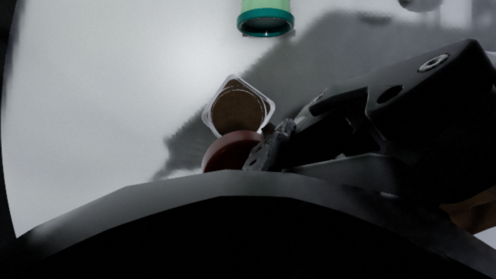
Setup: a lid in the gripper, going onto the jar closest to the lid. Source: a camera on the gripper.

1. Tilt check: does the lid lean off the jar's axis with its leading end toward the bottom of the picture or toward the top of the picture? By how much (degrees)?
Can't tell exactly from this view: probably between 24° up and 6° down. A closer look or another angle would help.

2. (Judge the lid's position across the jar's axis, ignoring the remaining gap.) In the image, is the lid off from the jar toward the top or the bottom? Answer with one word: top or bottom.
bottom

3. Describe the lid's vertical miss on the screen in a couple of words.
Too far down

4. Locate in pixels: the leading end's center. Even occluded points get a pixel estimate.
[240, 167]

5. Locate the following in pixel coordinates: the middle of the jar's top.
[237, 116]

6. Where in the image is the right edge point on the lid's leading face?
[279, 164]

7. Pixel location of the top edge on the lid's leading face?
[241, 129]

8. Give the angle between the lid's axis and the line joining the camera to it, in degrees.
29°

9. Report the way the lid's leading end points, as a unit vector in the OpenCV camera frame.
[-0.18, -0.36, 0.92]

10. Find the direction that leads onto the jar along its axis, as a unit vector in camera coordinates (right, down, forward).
[0.00, -0.19, 0.98]

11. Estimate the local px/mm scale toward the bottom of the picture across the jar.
1.6

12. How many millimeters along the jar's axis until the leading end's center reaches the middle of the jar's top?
Can't tell exactly when looking along the axis: about 15 to 33 mm. A look from the side would help.

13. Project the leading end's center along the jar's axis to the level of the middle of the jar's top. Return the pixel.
[241, 155]

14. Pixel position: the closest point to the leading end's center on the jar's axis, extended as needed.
[235, 121]
